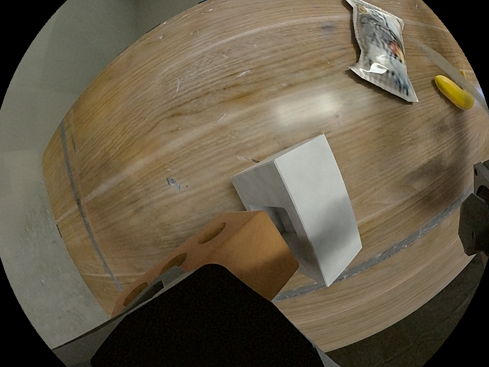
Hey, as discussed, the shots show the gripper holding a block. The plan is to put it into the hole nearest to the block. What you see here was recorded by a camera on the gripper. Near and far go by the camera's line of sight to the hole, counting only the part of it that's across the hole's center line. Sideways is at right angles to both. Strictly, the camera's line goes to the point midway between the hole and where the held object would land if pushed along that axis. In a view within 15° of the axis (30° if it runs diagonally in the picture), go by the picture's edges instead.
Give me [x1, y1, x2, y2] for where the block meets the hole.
[200, 120, 400, 320]
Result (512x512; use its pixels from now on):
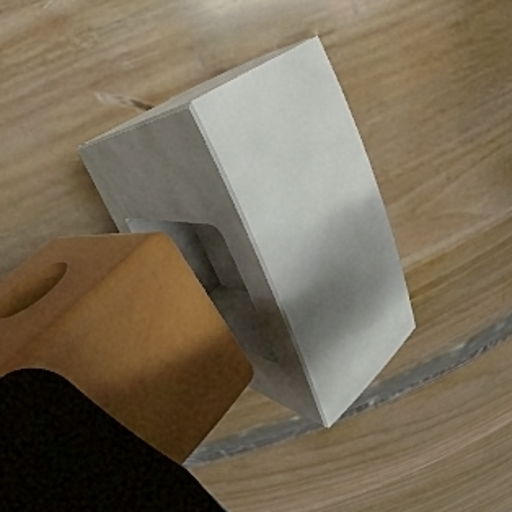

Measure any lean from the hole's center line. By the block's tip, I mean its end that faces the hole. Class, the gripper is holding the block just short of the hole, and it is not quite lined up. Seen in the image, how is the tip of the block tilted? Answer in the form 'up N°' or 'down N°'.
up 11°

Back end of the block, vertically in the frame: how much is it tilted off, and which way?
11°, down

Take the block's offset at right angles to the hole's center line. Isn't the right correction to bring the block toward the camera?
No

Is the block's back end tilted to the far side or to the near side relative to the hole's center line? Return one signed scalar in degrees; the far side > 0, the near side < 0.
-7

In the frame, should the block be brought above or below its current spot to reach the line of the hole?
Below

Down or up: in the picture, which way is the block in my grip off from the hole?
up

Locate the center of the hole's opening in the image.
(192, 283)

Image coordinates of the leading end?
(146, 295)

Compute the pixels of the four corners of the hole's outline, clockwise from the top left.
(123, 216), (217, 224), (279, 365), (176, 318)

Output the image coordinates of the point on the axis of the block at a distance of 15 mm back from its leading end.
(104, 336)

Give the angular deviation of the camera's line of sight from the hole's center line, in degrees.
70

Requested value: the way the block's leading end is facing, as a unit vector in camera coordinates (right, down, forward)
[0.68, -0.53, 0.50]

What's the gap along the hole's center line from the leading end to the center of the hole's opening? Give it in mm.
17 mm

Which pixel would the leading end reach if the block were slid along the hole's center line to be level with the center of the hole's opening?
(198, 259)
